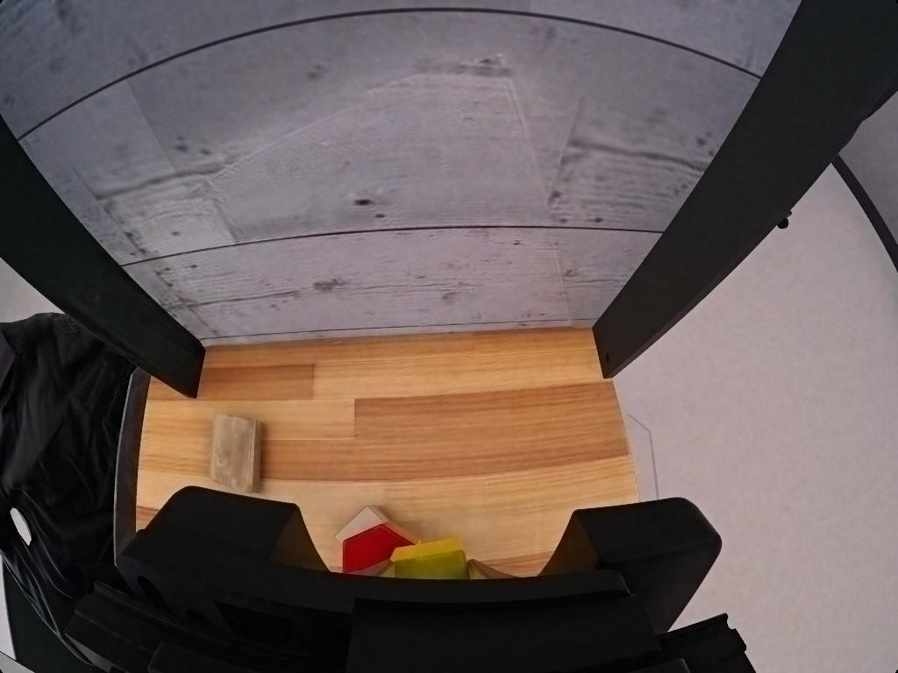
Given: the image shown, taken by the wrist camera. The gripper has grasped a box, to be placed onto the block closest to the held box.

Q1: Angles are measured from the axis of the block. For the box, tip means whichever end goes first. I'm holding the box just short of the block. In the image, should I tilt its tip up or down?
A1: Down
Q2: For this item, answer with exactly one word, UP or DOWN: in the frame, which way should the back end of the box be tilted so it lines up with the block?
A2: UP
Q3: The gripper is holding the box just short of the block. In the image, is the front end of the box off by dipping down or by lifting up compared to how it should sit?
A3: up
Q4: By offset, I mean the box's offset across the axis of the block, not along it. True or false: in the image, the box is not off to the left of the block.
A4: True
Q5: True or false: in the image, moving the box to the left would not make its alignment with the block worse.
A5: True
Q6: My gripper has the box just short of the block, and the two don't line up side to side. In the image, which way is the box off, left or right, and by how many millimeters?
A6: Right, 26.2 mm
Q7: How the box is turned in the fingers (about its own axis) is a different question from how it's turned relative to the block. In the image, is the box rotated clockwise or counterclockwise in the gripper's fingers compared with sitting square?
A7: counterclockwise
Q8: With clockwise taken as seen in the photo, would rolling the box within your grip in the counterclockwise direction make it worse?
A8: Yes
